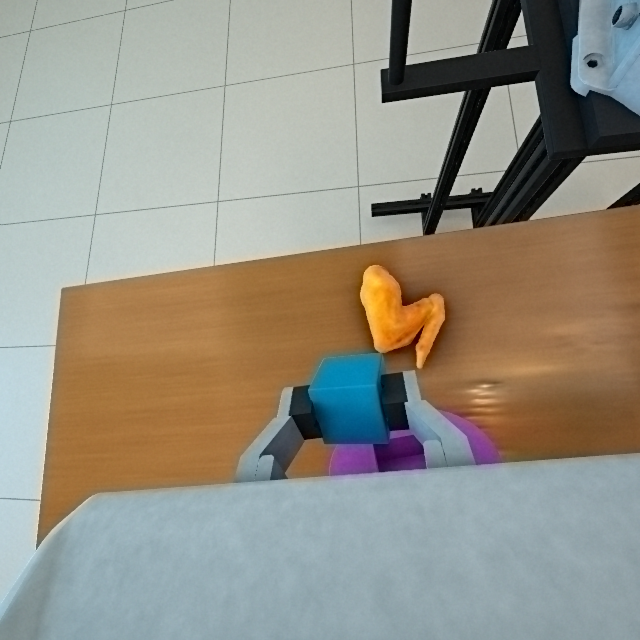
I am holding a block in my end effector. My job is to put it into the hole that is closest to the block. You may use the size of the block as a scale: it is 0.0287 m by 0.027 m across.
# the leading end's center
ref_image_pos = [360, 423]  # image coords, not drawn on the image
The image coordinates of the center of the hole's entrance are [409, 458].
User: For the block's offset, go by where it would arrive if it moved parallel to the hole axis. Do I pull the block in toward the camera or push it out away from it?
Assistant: Push it out away from the camera, 2 mm.

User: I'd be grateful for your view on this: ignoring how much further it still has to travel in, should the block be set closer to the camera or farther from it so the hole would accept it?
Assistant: farther
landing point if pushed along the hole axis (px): [371, 468]
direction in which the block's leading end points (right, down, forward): [0.24, 0.91, 0.32]
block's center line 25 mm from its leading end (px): [348, 377]

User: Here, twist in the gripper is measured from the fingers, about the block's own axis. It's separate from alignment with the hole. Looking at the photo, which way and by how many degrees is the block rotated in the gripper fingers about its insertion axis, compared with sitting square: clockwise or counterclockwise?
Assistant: clockwise, 7°

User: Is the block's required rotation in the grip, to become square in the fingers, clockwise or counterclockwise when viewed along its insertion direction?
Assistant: Counterclockwise
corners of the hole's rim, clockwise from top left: [372, 441], [433, 431], [454, 478], [380, 490]
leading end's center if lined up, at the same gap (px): [400, 413]

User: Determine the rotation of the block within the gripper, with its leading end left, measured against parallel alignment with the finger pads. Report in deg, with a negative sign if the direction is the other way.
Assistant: 0
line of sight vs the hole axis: 45°
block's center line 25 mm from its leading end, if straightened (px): [348, 377]

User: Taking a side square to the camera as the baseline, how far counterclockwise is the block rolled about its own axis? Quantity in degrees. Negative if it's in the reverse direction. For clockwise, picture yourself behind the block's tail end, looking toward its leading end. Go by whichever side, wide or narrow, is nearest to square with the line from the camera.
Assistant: -17

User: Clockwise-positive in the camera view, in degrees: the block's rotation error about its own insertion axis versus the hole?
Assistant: 13°

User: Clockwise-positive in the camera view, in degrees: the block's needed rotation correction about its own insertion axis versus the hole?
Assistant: -13°
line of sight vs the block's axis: 52°
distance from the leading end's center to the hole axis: 19 mm
